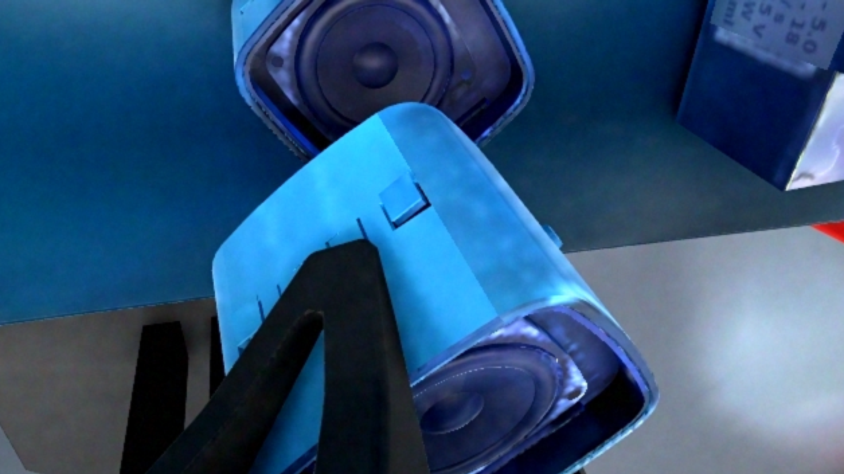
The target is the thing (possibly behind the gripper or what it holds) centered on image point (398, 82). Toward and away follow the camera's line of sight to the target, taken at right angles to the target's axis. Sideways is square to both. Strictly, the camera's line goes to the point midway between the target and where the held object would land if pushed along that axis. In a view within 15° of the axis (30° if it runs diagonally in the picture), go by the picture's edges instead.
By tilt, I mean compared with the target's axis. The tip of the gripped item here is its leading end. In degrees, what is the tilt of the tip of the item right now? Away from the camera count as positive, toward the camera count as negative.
-7°
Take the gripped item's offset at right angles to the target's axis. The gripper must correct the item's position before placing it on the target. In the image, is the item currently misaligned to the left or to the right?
To the left
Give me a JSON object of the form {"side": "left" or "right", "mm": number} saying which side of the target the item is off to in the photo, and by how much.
{"side": "left", "mm": 24.7}
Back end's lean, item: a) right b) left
a
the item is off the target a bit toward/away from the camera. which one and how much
away, 26.6 mm
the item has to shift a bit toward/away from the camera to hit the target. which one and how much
toward, 26.6 mm
